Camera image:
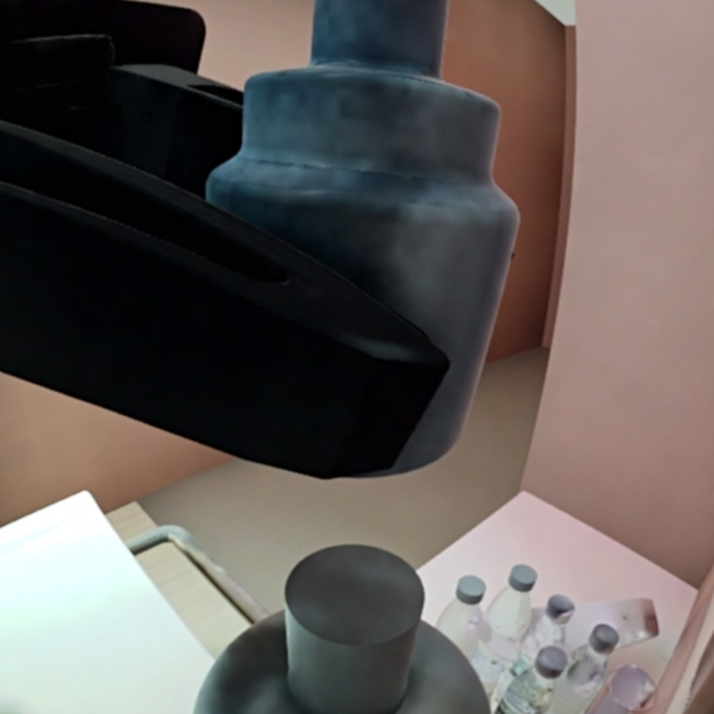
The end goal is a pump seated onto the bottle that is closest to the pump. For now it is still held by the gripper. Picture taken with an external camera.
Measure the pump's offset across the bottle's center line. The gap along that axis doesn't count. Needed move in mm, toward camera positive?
-3.7 mm
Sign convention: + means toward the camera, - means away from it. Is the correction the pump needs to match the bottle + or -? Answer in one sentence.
The correction is -.
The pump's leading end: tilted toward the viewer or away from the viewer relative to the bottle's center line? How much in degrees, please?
away, 9 degrees
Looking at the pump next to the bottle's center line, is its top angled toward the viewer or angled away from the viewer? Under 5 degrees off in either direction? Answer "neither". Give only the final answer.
toward
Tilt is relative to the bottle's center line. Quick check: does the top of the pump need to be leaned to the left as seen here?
Yes.
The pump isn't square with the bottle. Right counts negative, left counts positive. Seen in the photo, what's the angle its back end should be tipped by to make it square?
5°
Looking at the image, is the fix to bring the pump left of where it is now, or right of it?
The fix is to bring it right.
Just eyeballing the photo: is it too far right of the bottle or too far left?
It's too far left.
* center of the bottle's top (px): (355, 589)
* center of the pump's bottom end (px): (341, 398)
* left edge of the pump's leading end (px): (219, 387)
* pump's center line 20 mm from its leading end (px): (359, 233)
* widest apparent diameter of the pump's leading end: 248 px
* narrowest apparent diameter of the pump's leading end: 136 px
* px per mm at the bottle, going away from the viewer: 4.3
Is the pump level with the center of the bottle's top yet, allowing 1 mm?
no
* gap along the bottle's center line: 35.4 mm
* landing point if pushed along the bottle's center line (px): (334, 604)
